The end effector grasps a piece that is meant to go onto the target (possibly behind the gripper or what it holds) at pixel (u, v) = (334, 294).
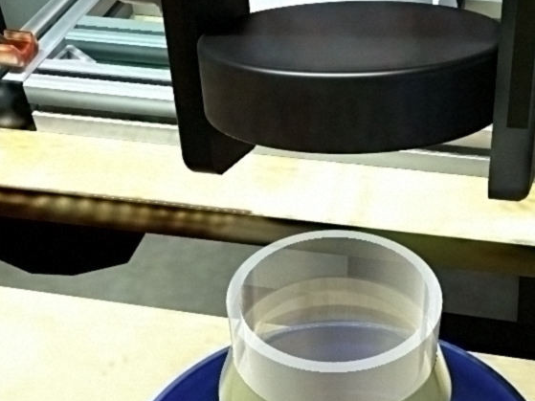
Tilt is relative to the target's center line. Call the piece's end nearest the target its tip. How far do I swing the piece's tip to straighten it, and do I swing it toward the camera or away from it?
11°, away from the camera
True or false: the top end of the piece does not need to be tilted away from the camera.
True
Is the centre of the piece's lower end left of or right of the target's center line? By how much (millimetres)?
3.6 mm right
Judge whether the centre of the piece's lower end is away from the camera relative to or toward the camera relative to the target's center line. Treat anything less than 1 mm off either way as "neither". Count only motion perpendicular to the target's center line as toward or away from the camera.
away
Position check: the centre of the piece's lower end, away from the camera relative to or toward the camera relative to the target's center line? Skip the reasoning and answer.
away
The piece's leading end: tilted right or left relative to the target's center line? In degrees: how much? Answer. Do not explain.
2 degrees right
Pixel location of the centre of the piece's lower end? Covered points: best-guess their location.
(355, 102)
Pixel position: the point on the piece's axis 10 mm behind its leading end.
(353, 39)
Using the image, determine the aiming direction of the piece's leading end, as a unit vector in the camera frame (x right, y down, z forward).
[0.02, 0.83, 0.56]
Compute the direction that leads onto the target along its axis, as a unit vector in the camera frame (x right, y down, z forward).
[-0.01, 0.70, 0.71]
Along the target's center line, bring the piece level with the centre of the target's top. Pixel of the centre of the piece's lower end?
(353, 258)
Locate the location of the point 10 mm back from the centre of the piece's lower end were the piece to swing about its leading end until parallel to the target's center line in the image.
(355, 43)
